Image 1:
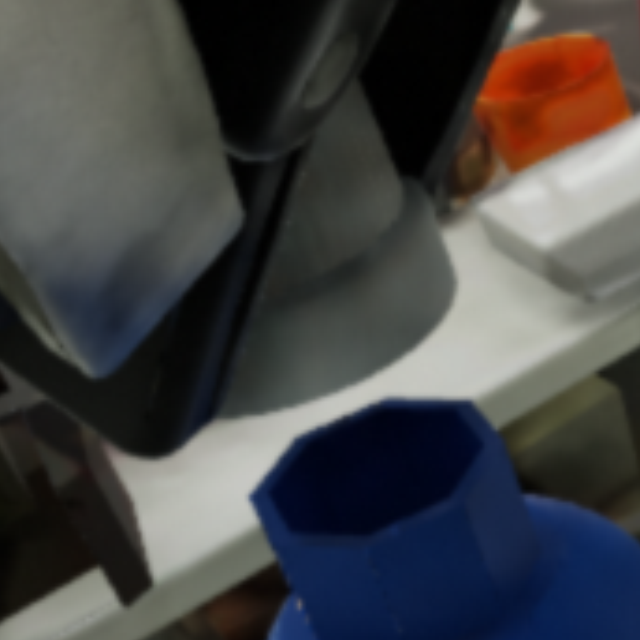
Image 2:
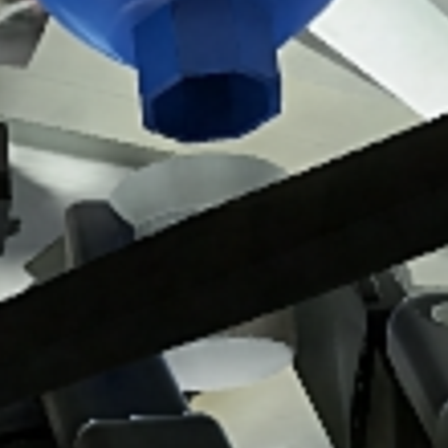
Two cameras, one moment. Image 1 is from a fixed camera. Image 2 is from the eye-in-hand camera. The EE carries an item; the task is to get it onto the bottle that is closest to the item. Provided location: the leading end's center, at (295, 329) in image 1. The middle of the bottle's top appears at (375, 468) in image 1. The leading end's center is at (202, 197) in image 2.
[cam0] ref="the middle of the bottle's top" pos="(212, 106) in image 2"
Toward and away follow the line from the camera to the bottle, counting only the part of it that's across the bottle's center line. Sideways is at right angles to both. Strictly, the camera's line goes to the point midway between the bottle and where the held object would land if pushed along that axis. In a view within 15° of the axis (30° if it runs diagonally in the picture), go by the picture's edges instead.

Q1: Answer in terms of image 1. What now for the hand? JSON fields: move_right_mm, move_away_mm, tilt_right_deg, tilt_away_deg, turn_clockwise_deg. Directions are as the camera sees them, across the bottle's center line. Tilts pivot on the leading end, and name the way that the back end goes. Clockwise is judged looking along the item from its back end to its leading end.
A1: {"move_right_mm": 1.7, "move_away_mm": -4.8, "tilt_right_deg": 0, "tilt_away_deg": 0, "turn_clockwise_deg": 0}

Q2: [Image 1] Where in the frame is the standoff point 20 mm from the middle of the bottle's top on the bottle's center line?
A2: (285, 241)

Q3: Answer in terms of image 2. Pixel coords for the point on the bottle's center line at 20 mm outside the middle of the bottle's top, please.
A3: (230, 243)

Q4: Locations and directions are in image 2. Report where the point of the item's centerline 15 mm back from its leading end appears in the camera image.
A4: (214, 303)

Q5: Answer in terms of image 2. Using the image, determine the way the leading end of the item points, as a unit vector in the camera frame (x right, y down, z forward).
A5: [-0.02, -0.87, 0.49]

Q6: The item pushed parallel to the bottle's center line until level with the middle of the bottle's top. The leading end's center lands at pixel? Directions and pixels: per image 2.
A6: (192, 125)

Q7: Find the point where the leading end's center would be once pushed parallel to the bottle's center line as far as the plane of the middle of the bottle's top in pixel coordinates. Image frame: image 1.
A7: (342, 446)

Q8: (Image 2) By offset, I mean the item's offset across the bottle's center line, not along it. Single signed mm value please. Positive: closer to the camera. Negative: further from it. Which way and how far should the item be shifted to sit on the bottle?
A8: 4.2
